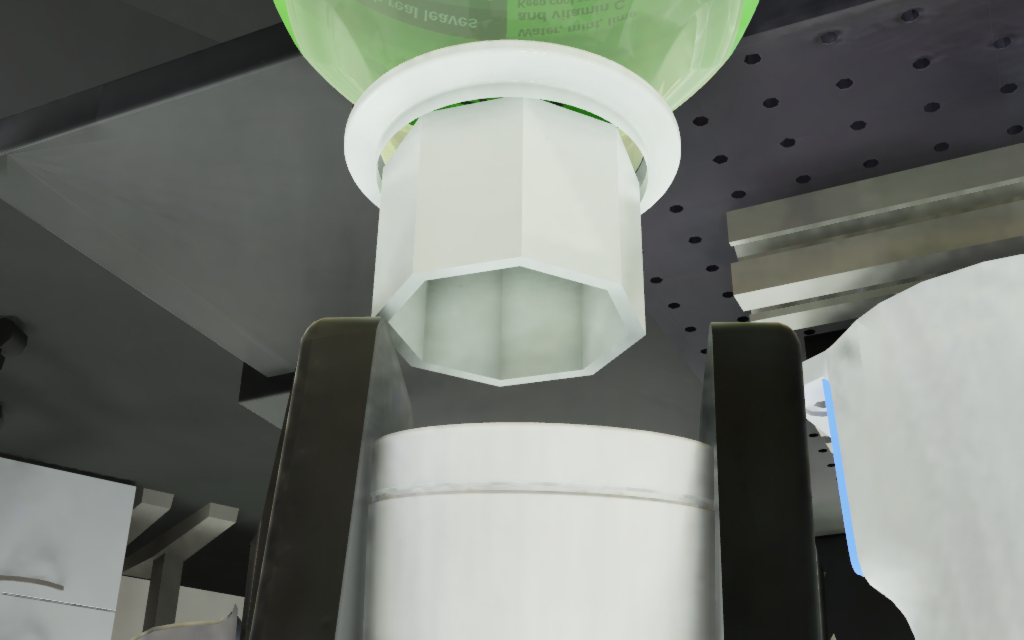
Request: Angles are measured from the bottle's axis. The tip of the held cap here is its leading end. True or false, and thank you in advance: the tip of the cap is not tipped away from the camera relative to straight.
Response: True
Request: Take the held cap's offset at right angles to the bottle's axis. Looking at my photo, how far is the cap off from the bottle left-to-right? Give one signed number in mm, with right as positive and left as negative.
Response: +3 mm
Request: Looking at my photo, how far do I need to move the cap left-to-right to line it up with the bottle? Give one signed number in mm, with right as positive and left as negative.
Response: -3 mm
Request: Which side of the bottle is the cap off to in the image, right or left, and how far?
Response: Right, 3 mm
